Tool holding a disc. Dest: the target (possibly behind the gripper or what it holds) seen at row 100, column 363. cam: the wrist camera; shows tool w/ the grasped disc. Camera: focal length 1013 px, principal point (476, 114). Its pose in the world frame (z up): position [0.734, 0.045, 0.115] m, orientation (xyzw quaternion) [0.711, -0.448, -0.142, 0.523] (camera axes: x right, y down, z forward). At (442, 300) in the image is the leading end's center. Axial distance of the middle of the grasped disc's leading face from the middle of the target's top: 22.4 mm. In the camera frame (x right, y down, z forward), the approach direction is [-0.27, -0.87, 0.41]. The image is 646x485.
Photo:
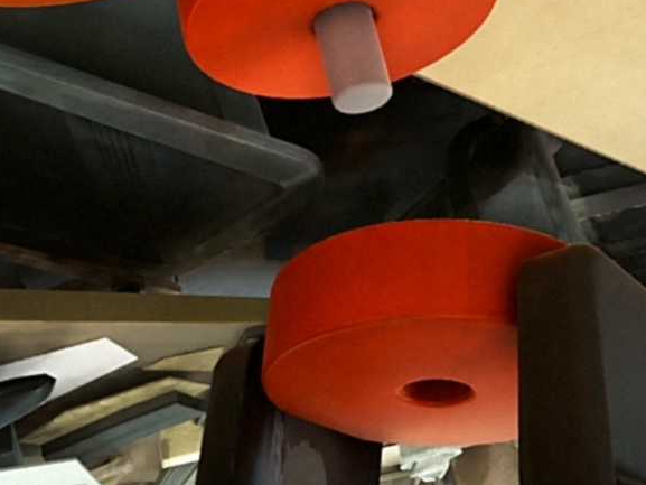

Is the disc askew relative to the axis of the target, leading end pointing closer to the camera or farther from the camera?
farther
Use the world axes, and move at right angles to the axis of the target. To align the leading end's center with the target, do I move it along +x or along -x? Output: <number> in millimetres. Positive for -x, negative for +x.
-4
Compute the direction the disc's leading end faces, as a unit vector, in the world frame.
[0.00, -0.30, -0.95]
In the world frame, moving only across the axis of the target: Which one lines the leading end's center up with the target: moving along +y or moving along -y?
+y
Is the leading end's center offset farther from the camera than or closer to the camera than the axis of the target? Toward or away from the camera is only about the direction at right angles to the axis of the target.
farther
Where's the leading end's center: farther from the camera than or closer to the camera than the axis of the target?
farther
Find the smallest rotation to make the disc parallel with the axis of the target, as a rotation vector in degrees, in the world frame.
[18, 0, 0]
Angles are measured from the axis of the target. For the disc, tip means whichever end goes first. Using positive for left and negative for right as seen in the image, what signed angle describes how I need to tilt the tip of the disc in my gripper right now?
14°
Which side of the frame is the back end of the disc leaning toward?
Left
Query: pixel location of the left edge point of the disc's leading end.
(275, 307)
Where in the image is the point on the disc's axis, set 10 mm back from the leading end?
(441, 389)
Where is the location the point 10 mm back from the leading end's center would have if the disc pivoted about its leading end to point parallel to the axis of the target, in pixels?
(466, 390)
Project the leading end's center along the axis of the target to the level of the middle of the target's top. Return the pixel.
(394, 120)
